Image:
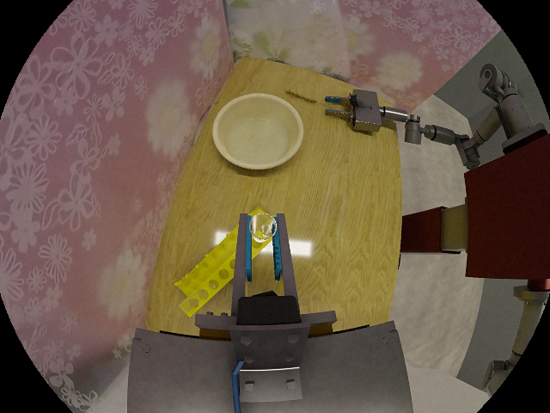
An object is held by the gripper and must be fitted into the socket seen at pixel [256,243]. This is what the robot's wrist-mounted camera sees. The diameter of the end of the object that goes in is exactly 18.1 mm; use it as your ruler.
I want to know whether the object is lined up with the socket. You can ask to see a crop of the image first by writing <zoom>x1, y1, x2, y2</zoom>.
<zoom>220, 190, 320, 290</zoom>
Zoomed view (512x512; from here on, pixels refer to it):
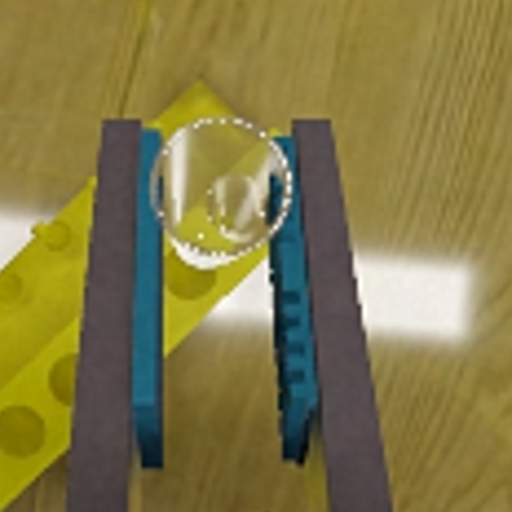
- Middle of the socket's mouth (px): (189, 272)
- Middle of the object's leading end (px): (205, 237)
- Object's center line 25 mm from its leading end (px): (206, 234)
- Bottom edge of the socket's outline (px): (189, 299)
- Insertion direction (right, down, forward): [-0.09, 0.18, 0.98]
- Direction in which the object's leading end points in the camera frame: [-0.09, 0.19, 0.98]
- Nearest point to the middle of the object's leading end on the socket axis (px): (189, 271)
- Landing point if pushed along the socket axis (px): (200, 246)

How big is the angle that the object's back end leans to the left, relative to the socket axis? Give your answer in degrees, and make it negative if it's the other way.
0

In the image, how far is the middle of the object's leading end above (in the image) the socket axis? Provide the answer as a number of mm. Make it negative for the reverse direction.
10.4

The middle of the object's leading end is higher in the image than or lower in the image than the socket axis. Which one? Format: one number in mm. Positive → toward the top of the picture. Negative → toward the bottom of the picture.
10.4
